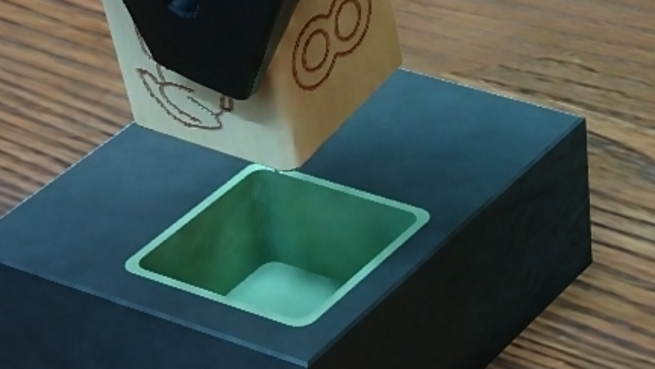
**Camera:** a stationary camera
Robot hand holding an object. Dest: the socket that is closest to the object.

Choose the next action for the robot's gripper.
Swing the object's tail end 5 degrees to the right and 7 degrees away from the viewer, pivoting on its bottom. Shift the object 1.5 mm to the left and 2.4 mm away from the viewer. Then guide it straight in.
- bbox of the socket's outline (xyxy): [131, 166, 423, 321]
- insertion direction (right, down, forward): [0.05, 0.85, 0.53]
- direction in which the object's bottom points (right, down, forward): [0.11, 0.77, 0.63]
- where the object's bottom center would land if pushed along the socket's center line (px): [289, 247]
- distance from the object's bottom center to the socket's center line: 2.8 mm
